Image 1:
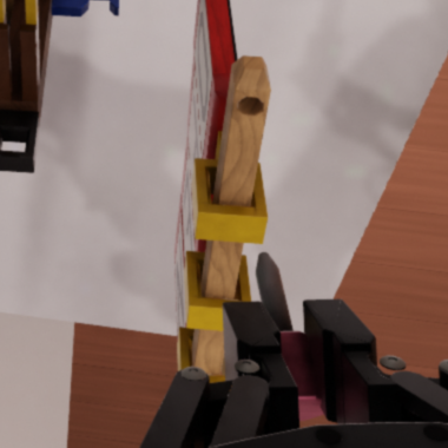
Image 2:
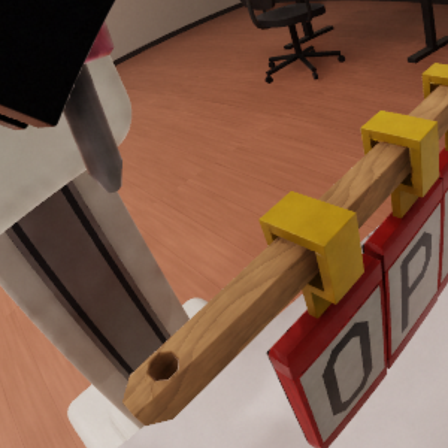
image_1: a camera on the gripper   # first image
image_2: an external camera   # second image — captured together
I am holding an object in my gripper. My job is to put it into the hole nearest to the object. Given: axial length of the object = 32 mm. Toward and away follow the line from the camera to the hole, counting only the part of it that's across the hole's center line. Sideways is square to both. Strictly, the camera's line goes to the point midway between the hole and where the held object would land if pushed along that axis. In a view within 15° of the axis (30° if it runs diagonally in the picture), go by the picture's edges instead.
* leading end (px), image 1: (263, 253)
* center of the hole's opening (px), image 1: (250, 106)
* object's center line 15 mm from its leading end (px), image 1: (278, 322)
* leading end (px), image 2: (115, 190)
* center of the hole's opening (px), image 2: (163, 365)
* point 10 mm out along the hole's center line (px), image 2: (140, 335)
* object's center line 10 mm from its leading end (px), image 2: (90, 129)
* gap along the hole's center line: 35.3 mm
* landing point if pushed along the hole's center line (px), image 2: (197, 333)
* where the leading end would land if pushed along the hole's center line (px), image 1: (246, 131)
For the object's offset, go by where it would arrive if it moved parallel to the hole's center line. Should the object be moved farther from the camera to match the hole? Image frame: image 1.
No
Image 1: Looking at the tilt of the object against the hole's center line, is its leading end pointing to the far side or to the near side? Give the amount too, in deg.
9 degrees to the near side
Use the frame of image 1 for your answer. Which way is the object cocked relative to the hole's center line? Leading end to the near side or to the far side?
near side
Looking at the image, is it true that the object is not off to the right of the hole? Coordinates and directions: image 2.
No
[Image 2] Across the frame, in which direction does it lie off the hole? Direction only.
right
